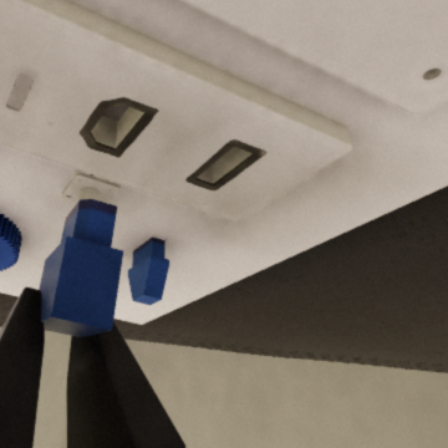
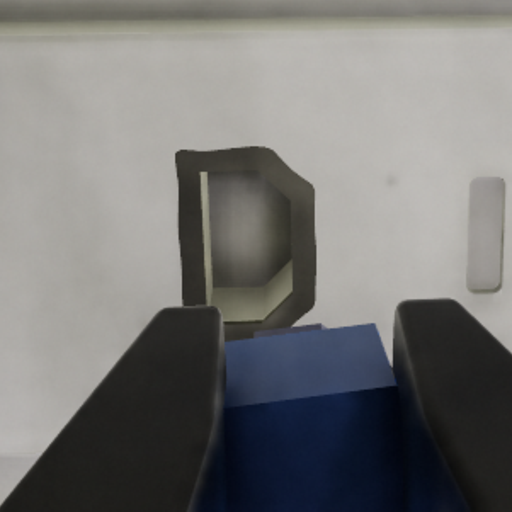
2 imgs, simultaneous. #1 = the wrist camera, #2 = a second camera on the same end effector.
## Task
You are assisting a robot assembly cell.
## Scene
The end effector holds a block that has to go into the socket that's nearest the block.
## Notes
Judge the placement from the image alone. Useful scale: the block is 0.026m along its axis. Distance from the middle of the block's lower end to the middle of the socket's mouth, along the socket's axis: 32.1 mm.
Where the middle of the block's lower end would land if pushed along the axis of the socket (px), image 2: [303, 282]
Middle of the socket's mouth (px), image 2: [247, 249]
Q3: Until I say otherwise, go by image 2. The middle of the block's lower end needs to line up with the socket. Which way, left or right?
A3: Left
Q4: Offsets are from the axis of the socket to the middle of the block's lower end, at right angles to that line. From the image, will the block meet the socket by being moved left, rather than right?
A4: Yes
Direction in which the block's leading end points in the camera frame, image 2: [-0.09, -0.16, 0.98]
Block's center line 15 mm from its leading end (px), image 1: [77, 277]
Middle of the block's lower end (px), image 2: [310, 416]
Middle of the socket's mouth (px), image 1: [114, 127]
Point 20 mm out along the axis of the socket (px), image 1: [109, 186]
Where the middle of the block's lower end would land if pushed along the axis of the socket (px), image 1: [100, 110]
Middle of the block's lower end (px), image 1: [88, 213]
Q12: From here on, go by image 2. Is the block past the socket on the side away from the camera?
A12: Yes
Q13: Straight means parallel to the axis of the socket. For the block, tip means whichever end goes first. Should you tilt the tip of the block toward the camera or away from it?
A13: toward
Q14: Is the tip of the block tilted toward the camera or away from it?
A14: away
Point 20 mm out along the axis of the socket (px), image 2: [241, 319]
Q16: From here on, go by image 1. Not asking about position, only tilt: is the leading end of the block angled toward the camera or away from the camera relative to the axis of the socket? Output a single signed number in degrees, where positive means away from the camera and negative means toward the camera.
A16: -8
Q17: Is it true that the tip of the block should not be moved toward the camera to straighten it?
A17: Yes
